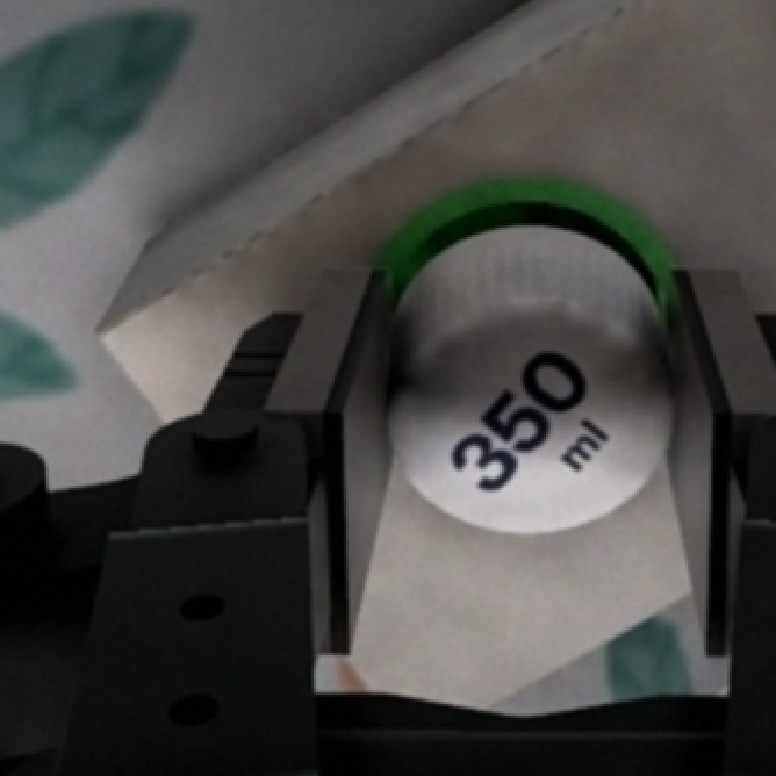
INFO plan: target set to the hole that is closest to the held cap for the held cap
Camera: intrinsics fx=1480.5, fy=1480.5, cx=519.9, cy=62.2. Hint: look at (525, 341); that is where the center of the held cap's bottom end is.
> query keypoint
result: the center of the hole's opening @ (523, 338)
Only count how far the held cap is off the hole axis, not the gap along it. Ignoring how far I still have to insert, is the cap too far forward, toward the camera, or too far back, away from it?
It's too far forward.
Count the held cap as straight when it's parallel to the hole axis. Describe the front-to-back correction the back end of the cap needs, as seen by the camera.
Leaning toward the camera
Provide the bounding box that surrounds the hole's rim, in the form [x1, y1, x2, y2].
[379, 201, 667, 469]
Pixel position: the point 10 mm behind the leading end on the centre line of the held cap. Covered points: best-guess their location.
(530, 398)
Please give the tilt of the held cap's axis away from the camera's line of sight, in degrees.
35°
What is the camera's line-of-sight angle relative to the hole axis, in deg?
24°
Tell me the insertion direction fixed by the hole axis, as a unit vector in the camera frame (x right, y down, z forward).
[-0.04, -0.24, 0.97]
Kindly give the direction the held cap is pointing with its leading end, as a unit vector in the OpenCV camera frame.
[-0.04, -0.41, 0.91]
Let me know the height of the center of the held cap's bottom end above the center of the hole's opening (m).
0.0050 m
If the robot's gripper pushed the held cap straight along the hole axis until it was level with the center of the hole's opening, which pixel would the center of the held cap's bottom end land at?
(524, 322)
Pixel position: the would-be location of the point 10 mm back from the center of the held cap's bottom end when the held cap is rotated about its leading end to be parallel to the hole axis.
(529, 382)
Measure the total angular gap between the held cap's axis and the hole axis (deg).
11°
